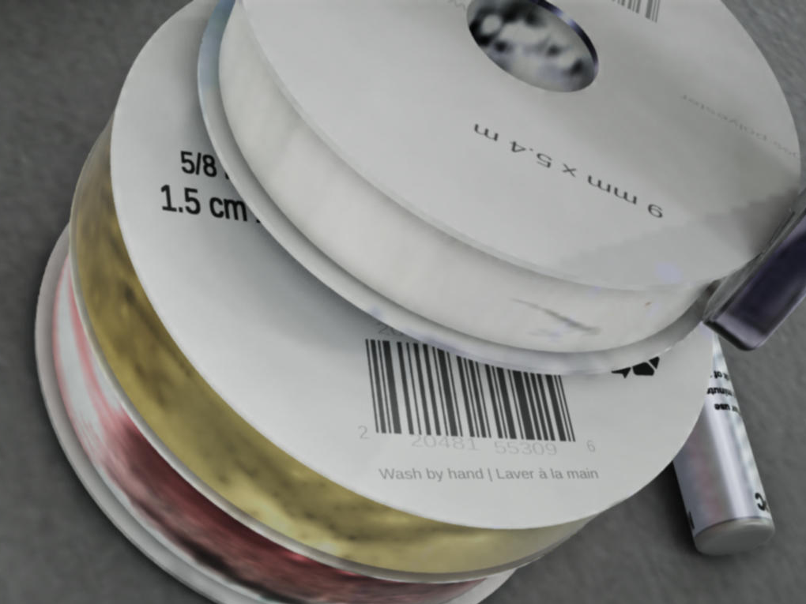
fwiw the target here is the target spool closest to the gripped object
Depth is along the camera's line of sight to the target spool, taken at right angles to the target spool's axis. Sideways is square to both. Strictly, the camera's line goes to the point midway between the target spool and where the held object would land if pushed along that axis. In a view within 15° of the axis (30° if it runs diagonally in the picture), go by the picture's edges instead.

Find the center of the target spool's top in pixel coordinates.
(438, 218)
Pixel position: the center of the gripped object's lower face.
(474, 140)
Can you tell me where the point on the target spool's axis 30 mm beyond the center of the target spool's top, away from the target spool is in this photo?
(541, 86)
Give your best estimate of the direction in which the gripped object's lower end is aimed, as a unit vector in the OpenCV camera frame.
[-0.35, 0.57, 0.75]
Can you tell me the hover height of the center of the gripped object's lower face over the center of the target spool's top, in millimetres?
12.5 mm
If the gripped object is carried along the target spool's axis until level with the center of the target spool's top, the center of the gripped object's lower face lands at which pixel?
(435, 191)
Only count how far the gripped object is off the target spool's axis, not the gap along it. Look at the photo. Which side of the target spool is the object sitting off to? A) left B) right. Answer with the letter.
A
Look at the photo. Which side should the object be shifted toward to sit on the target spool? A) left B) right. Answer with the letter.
B
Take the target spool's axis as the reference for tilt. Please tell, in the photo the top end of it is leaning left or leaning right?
left
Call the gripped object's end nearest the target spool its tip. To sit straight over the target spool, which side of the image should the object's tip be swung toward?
Left
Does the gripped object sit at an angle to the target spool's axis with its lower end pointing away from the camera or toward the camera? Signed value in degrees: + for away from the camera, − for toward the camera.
-2.6
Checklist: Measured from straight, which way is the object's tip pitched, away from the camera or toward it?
The tip is pitched 2.6° toward the camera.
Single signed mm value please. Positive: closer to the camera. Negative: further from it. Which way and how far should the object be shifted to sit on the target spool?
4.2
